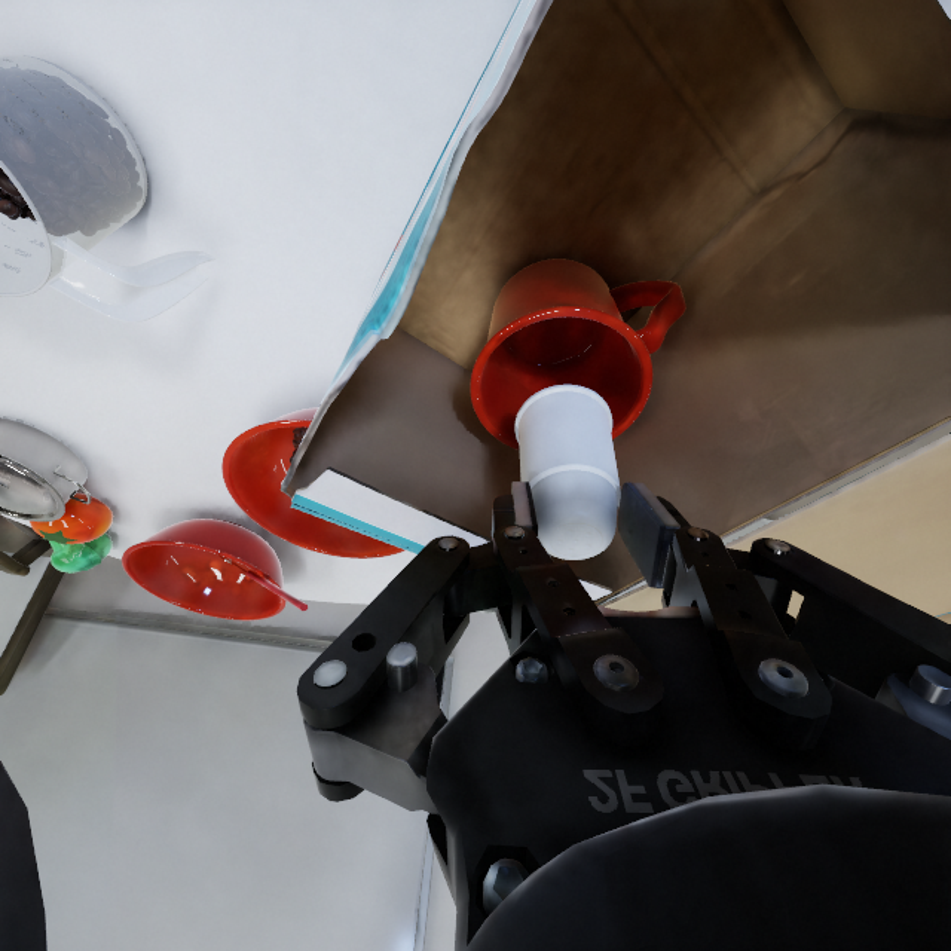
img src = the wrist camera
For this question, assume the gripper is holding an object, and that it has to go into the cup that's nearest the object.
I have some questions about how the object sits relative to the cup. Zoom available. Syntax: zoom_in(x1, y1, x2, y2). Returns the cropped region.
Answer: zoom_in(400, 180, 830, 610)
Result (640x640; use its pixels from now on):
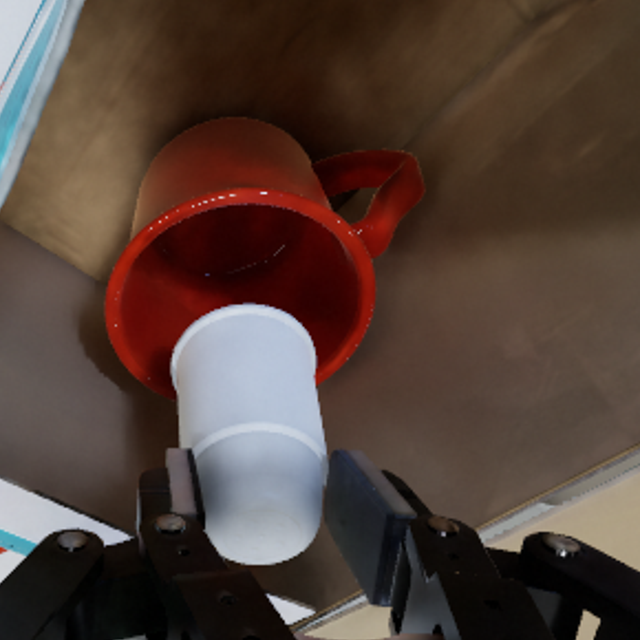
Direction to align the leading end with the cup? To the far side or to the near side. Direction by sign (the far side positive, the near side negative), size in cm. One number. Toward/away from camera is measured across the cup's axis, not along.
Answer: -0.3
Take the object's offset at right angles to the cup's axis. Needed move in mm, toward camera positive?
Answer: 3 mm
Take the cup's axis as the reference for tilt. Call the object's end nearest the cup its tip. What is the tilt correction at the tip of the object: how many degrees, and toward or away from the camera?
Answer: 5° toward the camera
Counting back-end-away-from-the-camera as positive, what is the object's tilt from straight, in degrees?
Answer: -5 degrees
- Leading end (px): (241, 363)
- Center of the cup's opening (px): (236, 318)
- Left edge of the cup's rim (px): (118, 333)
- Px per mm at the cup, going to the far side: 2.4
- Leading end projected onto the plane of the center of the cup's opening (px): (238, 325)
